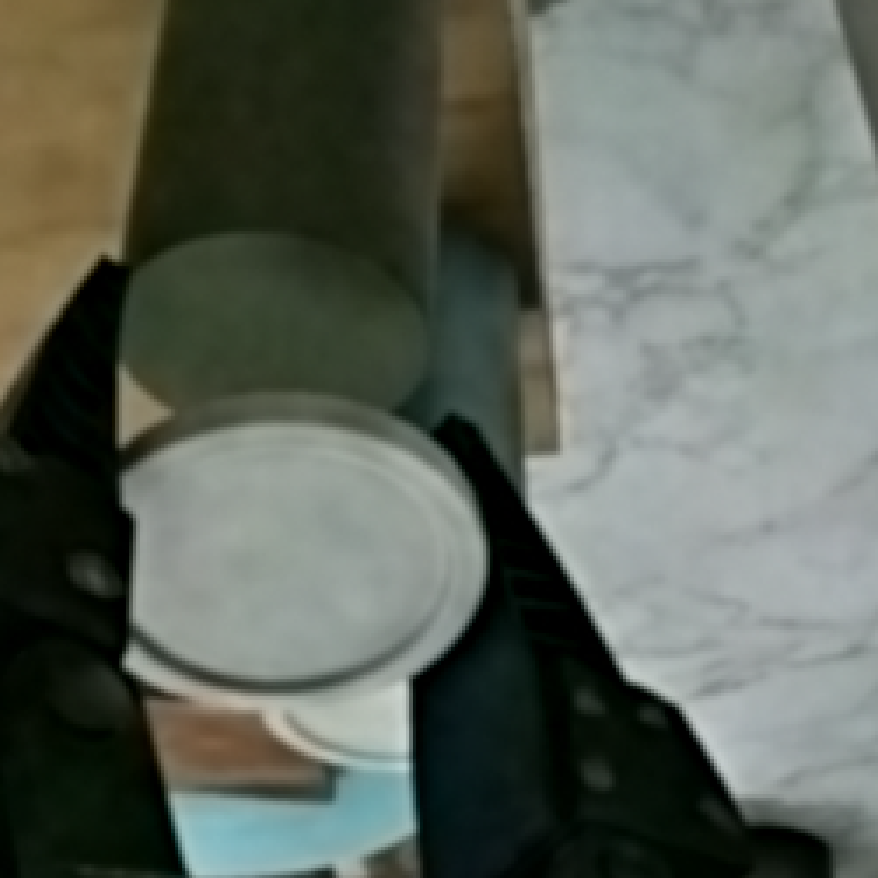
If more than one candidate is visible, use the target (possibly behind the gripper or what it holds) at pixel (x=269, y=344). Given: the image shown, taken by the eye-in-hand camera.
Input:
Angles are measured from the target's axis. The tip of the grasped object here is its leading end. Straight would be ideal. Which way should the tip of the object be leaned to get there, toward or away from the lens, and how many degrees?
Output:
Toward the lens, 13°
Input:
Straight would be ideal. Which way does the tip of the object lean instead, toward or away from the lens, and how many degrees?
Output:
Away from the lens, 13°
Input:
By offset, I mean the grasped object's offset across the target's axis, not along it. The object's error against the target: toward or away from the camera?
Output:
Toward
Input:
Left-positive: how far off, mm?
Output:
-2.8 mm
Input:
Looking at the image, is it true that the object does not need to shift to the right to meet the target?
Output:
Yes
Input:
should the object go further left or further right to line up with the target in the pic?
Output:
further left
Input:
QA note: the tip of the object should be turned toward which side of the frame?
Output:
Right
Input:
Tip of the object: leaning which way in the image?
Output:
Left
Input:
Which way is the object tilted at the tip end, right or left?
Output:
Left
